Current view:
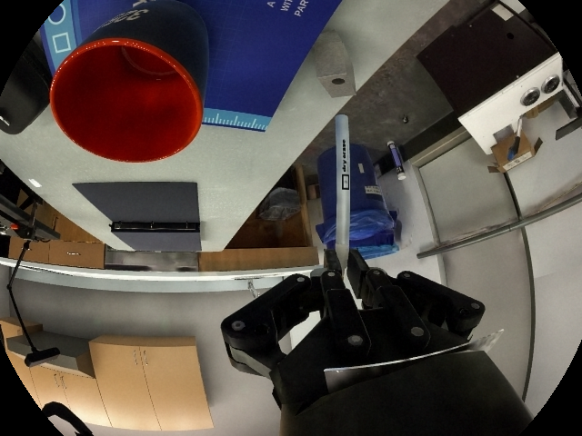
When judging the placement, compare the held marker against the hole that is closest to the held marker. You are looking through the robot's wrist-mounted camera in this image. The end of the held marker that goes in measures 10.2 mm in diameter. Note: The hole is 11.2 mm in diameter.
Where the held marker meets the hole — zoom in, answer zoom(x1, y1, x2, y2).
zoom(270, 60, 400, 190)
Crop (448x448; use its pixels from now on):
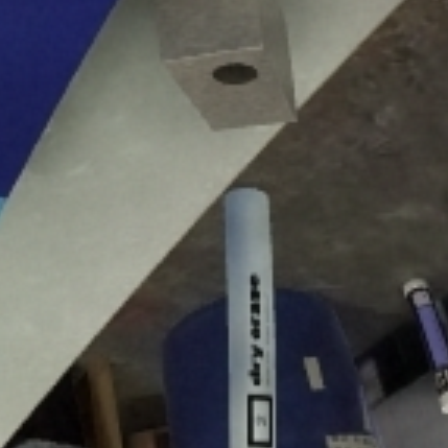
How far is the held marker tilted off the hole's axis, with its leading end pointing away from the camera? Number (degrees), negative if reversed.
+5
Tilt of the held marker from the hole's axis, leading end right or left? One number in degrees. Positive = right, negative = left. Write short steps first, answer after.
Leading end at (246, 195)
50 mm back along its center line: (252, 406)
If it were straight, that would be at (254, 408)
The difference has a component of 1.9 px left
At about 4.48 px/mm, that's 1.9 / 4.48 = 0.4 mm
Its tail end leans asin(0.4 / 50) = 0° that way
Final answer: 0
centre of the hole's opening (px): (235, 74)
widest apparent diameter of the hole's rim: 46 px
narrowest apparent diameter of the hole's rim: 21 px
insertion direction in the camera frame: [-0.02, -0.99, -0.12]
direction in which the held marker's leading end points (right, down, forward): [0.01, -1.00, -0.05]
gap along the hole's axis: 33.7 mm
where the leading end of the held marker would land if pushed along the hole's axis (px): (236, 71)
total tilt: 5°
